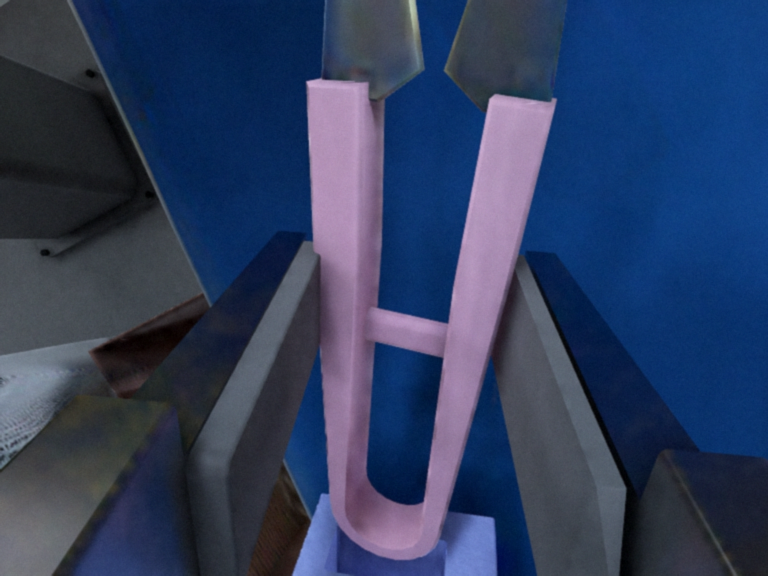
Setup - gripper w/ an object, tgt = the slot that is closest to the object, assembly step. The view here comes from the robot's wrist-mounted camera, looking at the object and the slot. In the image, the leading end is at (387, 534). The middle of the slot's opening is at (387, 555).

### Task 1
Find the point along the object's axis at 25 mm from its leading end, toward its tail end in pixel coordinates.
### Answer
(398, 430)
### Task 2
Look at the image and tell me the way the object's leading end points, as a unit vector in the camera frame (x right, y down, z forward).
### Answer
[-0.06, 0.88, 0.46]
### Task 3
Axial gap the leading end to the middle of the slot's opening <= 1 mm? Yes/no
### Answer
no
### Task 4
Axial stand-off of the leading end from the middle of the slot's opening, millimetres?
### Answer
7.3 mm
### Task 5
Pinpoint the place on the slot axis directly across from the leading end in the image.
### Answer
(388, 526)
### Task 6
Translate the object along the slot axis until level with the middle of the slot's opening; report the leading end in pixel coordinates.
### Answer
(386, 564)
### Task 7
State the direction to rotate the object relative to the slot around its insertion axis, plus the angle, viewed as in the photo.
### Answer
counterclockwise, 9°
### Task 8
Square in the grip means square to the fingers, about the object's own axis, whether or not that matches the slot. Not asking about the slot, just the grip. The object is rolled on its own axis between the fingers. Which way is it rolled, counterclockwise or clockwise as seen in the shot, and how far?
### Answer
Clockwise, 15°
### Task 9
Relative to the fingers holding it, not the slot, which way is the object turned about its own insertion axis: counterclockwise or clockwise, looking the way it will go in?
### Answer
Clockwise
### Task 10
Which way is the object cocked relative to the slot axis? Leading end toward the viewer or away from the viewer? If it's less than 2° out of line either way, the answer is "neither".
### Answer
away
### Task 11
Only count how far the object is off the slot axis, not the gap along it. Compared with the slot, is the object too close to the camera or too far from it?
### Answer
Too close
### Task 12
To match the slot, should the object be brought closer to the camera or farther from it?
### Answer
Farther
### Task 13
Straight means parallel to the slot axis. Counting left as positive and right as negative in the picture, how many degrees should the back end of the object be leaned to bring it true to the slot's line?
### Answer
2°
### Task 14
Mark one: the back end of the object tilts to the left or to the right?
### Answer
right
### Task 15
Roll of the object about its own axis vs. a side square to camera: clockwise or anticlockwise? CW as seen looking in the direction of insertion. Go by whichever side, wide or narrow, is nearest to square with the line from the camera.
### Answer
clockwise
